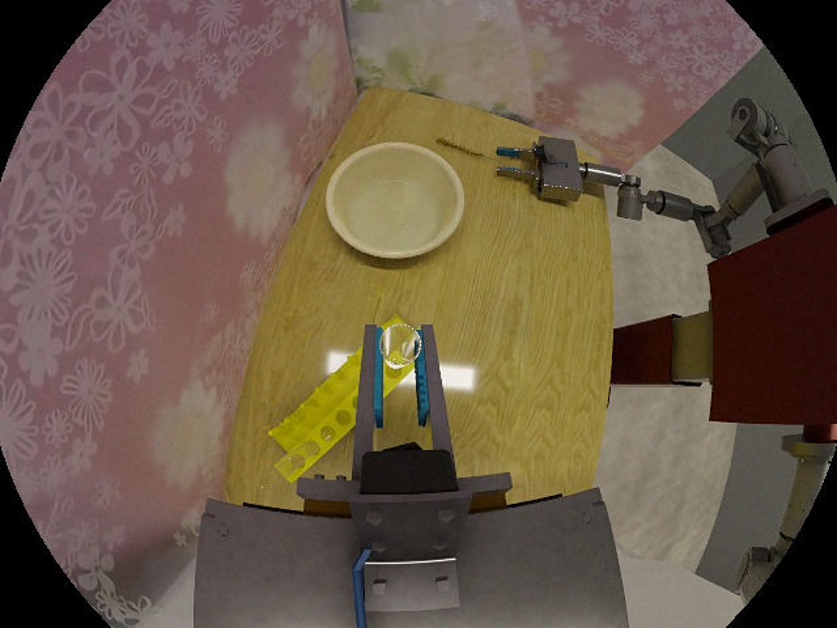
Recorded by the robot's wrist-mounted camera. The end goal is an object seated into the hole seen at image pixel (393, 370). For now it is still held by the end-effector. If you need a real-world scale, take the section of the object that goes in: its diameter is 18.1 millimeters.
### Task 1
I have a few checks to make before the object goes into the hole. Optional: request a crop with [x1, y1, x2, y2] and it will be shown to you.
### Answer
[330, 290, 470, 430]
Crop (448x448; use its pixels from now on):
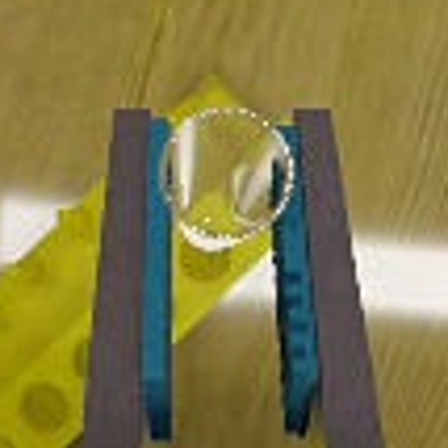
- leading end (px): (211, 221)
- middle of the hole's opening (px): (205, 256)
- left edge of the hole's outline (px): (179, 256)
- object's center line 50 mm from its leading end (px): (213, 214)
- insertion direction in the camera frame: [-0.09, 0.18, 0.98]
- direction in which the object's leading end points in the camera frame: [-0.09, 0.19, 0.98]
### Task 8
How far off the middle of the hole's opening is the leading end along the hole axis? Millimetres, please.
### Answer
Unclear from nearly end-on: about 63 to 104 mm. A look from the side would help.
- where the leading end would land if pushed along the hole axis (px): (207, 229)
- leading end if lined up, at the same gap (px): (209, 256)
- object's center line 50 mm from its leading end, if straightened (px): (214, 214)
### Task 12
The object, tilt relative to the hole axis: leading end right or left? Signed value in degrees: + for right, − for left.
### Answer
0
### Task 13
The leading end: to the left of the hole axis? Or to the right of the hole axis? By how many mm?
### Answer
right, 1 mm
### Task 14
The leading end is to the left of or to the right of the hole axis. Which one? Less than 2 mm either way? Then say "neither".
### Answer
neither
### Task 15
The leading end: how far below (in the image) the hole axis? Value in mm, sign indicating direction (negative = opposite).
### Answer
-11
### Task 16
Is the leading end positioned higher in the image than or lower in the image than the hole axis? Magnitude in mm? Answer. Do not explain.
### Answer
higher, 11 mm
